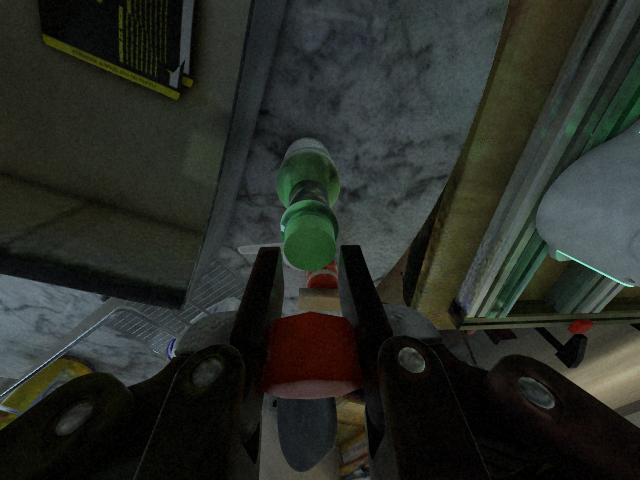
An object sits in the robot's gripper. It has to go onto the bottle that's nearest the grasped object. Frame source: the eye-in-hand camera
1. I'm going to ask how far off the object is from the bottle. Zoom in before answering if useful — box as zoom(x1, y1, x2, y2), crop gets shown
zoom(160, 180, 430, 450)
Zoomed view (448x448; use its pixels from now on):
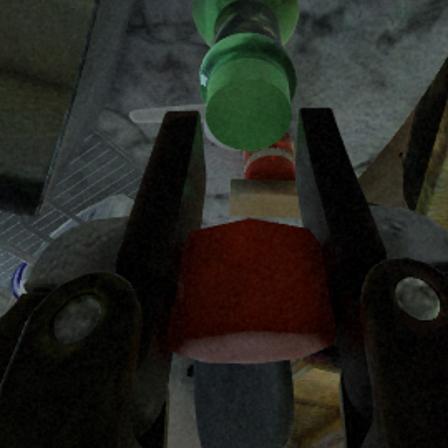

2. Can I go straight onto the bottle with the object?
No. Swing the object's rear end 15° nearer to the camera, pivoting on its leading end. Move the object 2 mm nearer to the camera. Then push it straight on.
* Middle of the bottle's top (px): [248, 117]
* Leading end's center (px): [251, 252]
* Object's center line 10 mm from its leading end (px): [252, 321]
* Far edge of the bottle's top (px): [249, 151]
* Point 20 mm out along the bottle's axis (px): [250, 172]
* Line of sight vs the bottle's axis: 34°
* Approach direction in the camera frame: [-0.05, -0.52, 0.85]
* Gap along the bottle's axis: 38 mm
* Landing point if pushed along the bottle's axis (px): [248, 122]
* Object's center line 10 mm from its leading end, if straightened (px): [253, 314]
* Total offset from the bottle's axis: 2 mm
